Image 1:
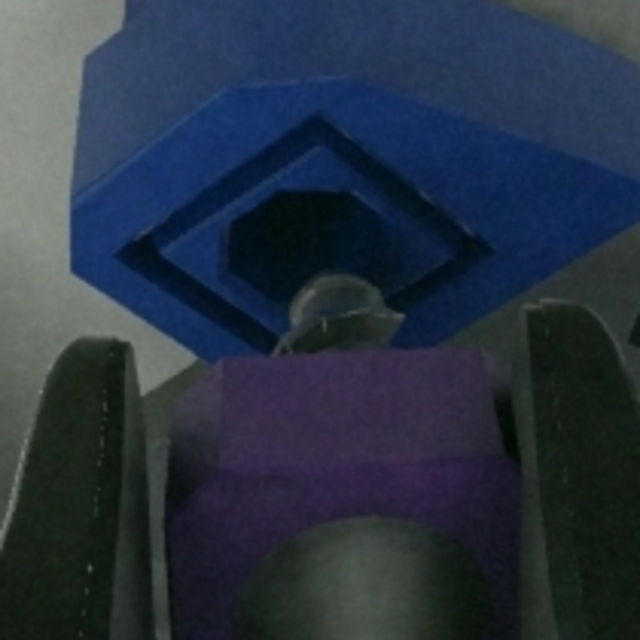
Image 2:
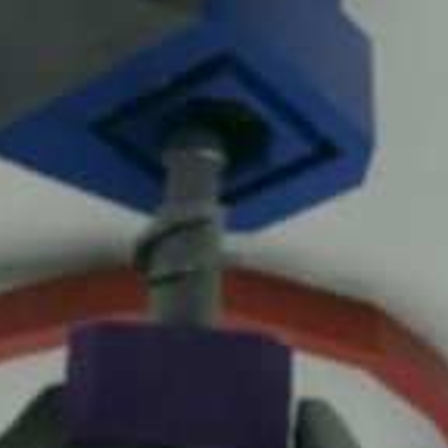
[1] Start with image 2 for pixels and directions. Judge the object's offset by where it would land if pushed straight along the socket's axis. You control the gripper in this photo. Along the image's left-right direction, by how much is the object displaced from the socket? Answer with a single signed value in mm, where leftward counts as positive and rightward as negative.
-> +1.9 mm

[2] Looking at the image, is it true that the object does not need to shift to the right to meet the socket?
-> No

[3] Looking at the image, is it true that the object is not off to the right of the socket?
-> Yes

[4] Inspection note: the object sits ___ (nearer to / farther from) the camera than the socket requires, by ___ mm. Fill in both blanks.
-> Nearer to, 2.5 mm

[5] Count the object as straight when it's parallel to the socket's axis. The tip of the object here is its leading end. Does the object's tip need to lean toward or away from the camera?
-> It needs to lean away from the camera.
